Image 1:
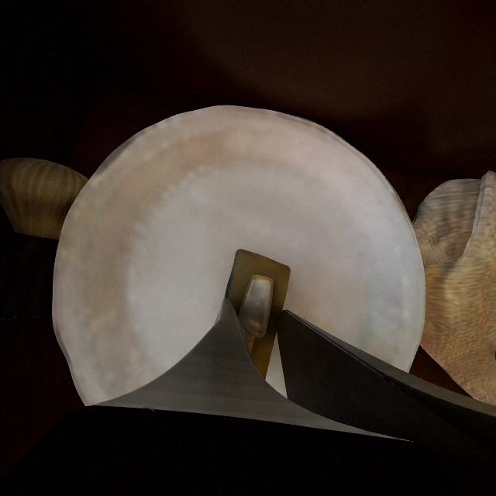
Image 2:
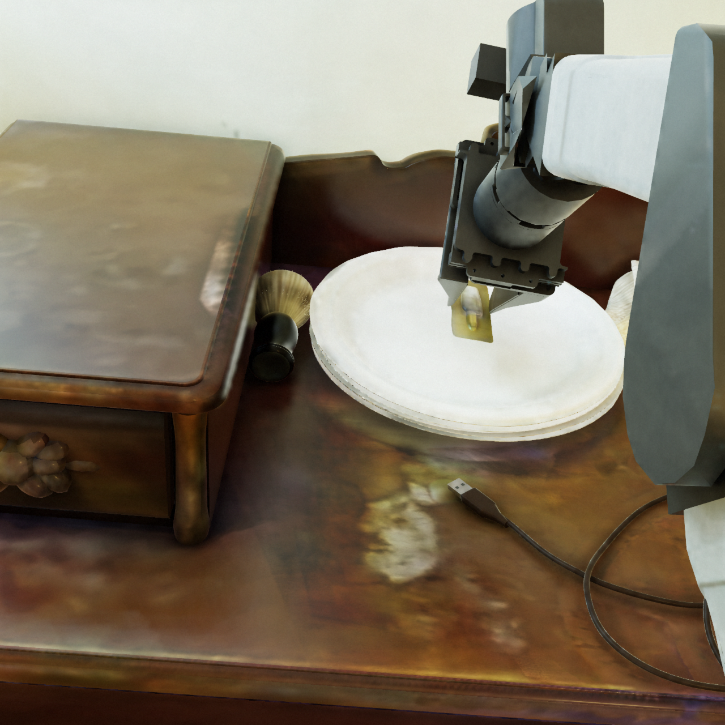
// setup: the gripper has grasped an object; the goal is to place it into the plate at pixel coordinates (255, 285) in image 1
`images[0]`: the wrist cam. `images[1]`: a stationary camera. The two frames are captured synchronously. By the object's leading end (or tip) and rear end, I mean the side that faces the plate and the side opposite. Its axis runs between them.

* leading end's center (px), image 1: (250, 318)
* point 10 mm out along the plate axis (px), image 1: (257, 286)
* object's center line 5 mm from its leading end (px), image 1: (251, 322)
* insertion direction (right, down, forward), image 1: [-0.10, 0.11, 0.99]
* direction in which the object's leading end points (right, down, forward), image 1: [-0.18, -0.06, 0.98]
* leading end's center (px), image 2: (469, 308)
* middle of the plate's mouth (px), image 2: (466, 325)
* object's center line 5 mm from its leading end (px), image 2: (471, 304)
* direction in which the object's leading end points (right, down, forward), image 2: [-0.19, 0.71, 0.68]
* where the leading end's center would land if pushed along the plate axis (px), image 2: (464, 336)
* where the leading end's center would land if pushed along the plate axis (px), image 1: (245, 310)
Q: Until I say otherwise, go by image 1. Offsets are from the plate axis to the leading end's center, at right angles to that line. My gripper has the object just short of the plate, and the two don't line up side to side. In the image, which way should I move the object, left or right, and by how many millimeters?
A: Right, 6.4 mm
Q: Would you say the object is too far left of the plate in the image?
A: Yes
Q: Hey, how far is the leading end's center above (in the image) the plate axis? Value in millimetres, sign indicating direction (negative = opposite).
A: -16.3
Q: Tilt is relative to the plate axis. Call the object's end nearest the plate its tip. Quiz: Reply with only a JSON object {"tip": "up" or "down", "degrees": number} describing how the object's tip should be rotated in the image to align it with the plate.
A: {"tip": "down", "degrees": 10}
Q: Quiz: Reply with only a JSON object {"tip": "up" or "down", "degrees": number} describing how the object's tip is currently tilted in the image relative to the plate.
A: {"tip": "up", "degrees": 10}
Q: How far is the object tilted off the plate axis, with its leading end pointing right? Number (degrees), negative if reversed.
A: -5
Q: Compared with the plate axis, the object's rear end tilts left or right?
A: right
